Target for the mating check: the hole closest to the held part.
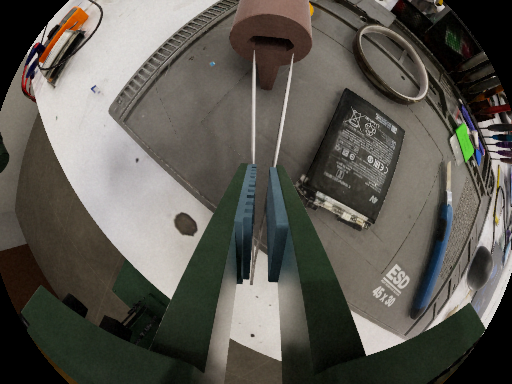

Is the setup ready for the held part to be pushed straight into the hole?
No. Swing the held part's tail end 16 deg towards the camera, pivoting on its leading end. Move the held part 0.19 cm left and 0.26 cm towards the camera. Then guide it straight in.
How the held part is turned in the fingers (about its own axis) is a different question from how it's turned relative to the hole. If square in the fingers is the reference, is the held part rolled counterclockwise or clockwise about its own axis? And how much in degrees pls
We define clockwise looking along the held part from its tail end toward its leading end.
counterclockwise, 1 deg
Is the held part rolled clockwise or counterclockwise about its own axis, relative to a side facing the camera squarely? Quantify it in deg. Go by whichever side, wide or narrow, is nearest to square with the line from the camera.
clockwise, 1 deg
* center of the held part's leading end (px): (273, 51)
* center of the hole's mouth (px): (270, 43)
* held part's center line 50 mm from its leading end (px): (264, 149)
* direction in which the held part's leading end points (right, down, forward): [0.09, -0.95, -0.31]
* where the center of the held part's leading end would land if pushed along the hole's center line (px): (274, 47)
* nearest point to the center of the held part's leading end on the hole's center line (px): (270, 47)
